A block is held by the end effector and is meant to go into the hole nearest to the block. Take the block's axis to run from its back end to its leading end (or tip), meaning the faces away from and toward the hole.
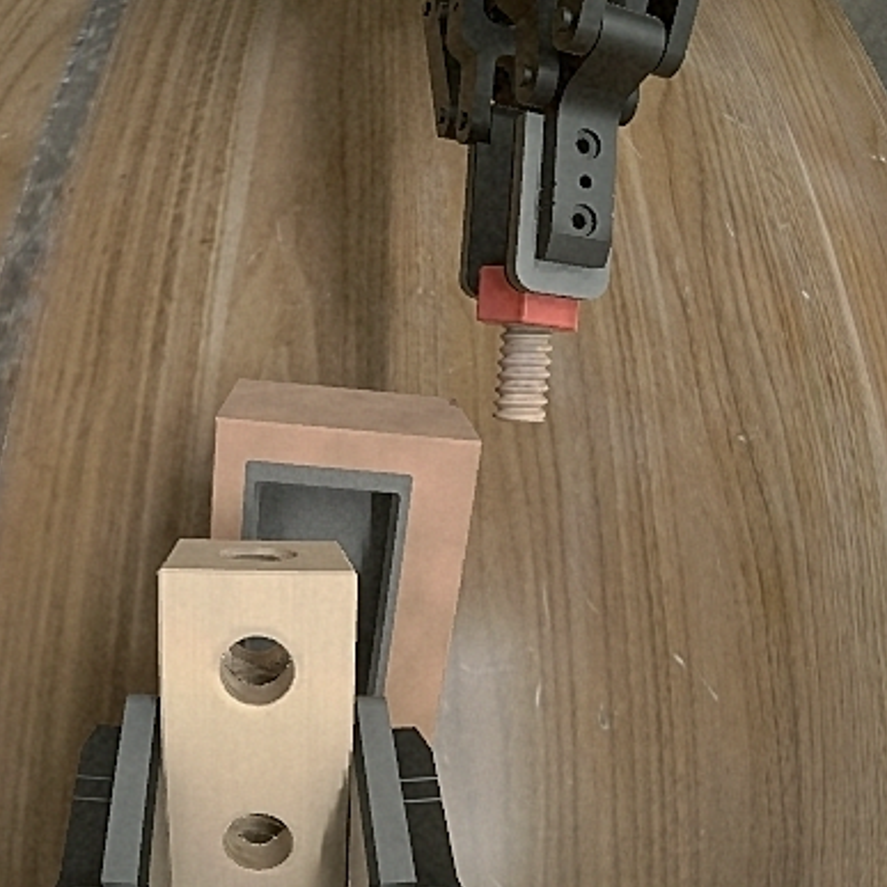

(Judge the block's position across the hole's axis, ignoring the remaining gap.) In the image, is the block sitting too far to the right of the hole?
No

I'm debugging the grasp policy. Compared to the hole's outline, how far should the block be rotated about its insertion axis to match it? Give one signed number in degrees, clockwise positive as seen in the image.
3°

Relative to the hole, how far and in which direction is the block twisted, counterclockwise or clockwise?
It's twisted 3° counterclockwise.

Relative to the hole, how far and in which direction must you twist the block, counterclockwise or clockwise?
Twist it 3° clockwise.

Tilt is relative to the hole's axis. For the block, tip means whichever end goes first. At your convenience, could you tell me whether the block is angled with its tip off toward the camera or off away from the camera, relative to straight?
Away

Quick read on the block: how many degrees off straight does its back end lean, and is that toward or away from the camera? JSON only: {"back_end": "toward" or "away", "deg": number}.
{"back_end": "toward", "deg": 14}

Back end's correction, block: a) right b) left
b

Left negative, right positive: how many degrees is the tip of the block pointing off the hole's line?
-4°

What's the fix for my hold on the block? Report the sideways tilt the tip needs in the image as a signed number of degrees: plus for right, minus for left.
4°

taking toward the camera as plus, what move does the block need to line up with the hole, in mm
+2.6 mm

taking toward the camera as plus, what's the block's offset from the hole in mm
-2.6 mm

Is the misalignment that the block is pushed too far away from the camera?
Yes
